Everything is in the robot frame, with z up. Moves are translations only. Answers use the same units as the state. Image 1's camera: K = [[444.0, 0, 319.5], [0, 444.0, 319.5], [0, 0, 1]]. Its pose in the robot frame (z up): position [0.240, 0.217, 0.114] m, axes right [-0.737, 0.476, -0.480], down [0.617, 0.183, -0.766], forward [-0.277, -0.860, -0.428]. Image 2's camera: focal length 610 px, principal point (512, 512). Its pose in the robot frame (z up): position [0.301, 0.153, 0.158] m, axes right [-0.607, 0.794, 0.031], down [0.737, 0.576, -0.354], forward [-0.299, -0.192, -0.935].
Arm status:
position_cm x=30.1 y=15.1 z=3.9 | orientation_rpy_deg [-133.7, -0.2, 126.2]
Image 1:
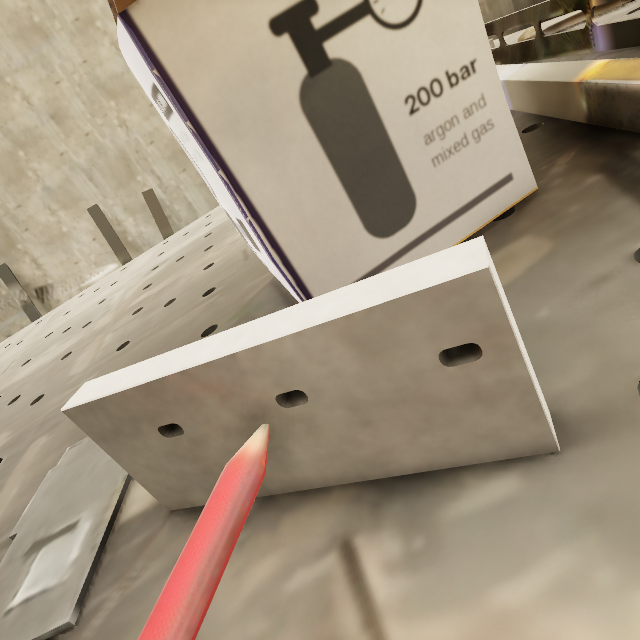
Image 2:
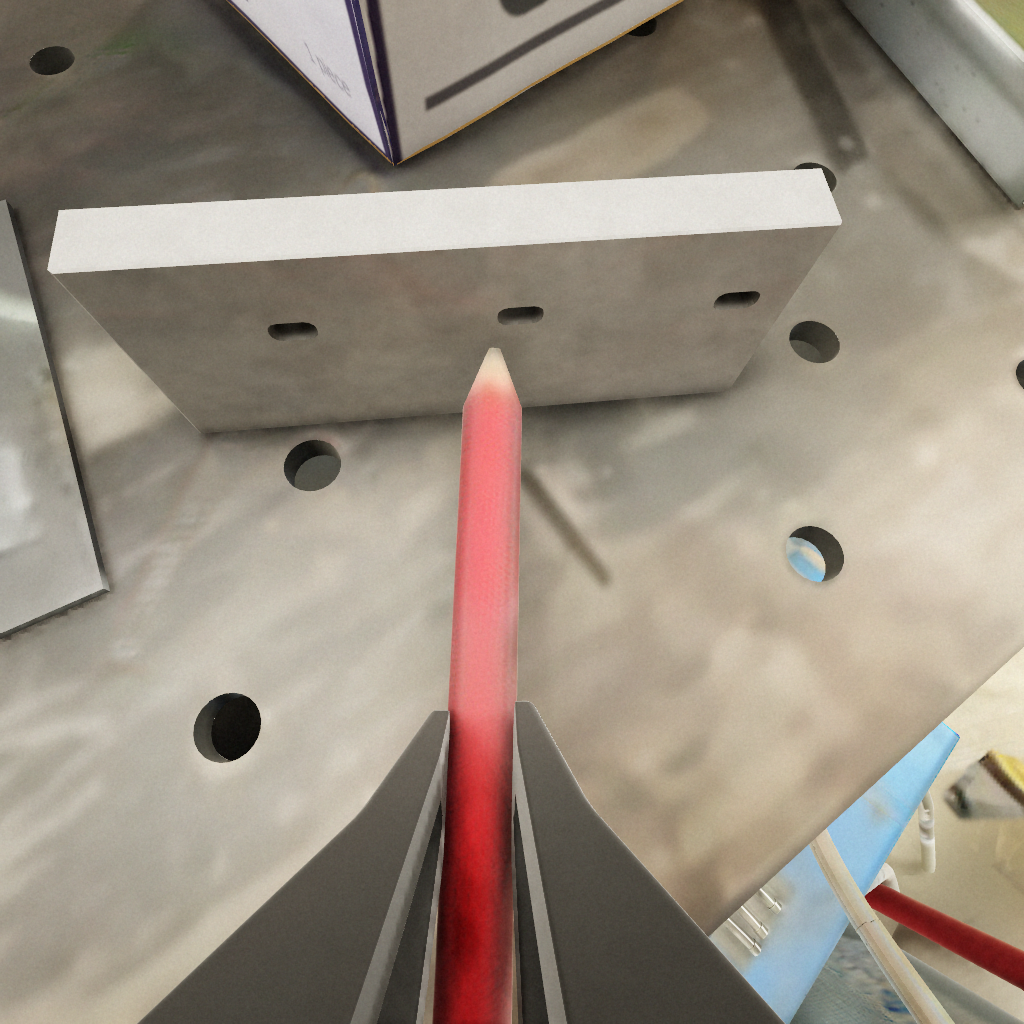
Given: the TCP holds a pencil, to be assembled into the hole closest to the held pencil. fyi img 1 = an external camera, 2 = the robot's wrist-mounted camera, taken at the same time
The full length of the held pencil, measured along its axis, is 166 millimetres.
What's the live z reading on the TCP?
3.9 cm
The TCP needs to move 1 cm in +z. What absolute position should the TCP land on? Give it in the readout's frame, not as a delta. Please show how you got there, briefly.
Now at x=30.1 y=15.1 z=3.9
Move by x=0.0 y=0.0 z=1.0
x: 30.1 + 0.0 = 30.1
y: 15.1 + 0.0 = 15.1
z: 3.9 + 1.0 = 4.9
So: x=30.1 y=15.1 z=4.9
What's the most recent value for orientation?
[-133.7, -0.2, 126.2]
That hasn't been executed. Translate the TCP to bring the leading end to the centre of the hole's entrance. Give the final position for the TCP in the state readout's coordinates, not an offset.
x=29.0 y=15.0 z=3.9
